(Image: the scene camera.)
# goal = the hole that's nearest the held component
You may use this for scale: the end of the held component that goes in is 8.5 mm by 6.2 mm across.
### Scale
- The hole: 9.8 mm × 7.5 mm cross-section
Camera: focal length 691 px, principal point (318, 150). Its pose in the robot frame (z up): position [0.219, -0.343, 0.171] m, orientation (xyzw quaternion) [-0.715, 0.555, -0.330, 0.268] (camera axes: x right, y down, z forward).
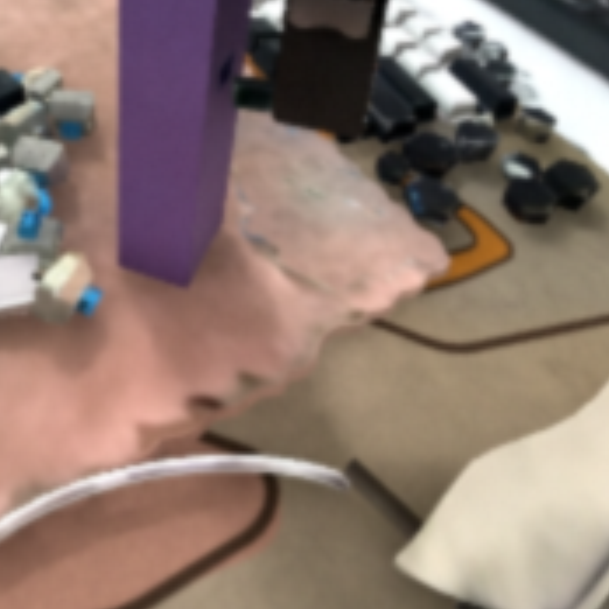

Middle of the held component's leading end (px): (230, 88)
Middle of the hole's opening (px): (226, 71)
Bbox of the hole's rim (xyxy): [217, 49, 234, 94]
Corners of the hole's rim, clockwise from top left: (234, 49), (231, 74), (217, 94), (220, 68)
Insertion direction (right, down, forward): [-0.95, -0.29, 0.08]
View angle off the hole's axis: 76°
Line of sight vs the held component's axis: 75°
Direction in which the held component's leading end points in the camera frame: [-0.98, -0.17, 0.12]
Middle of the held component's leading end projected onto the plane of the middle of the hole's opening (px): (224, 87)
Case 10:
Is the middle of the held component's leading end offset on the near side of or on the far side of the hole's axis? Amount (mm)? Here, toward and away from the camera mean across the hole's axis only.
Unclear from this view: probably between 3 mm to the near side and 12 mm to the far side. A closer look or another angle would help.
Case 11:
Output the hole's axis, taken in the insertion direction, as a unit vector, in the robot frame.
[0.08, 1.00, 0.00]
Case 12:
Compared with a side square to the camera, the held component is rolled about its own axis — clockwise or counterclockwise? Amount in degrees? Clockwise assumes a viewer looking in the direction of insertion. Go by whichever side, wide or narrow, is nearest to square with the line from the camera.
Unclear from this view: somewhere between 2° counterclockwise and 50° counterclockwise. A closer look or another angle would help.
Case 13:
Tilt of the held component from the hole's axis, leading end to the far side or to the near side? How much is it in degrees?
Far side, 2°
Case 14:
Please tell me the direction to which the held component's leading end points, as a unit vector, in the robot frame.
[0.04, 0.99, -0.12]
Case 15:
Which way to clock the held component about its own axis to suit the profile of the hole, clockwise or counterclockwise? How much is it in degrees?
Hard to tell from this view: somewhere between 5° clockwise and 43° counterclockwise. A closer look or another angle would help.
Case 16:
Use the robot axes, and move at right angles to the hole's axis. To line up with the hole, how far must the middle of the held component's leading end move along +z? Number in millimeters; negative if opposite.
5
